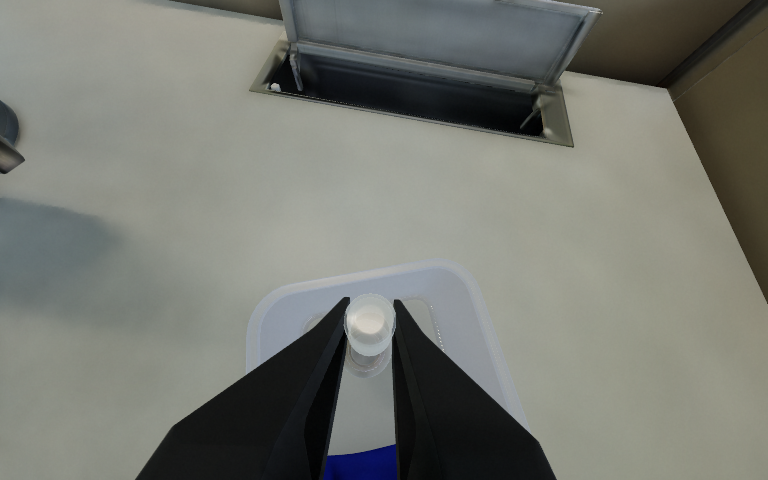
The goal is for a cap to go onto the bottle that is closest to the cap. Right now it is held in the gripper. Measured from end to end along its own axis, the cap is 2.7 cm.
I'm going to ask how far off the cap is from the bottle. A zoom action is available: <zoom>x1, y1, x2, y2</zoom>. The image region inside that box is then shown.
<zoom>320, 260, 430, 370</zoom>
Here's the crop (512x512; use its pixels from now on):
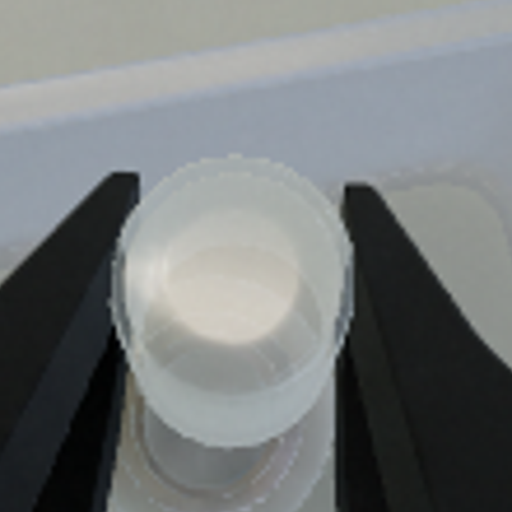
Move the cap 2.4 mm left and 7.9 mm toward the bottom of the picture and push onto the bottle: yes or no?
No. Tilt the cap's rear end 9° toward the bottom of the picture, pivoting on its leading end. Then make that move, and guide it straight on.
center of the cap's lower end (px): (233, 336)
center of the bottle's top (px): (207, 417)
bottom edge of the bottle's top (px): (205, 490)
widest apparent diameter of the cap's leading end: 215 px
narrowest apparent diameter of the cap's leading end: 202 px
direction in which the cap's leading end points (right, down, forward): [-0.05, 0.54, 0.84]
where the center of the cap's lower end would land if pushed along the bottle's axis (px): (232, 336)
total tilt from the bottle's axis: 9°
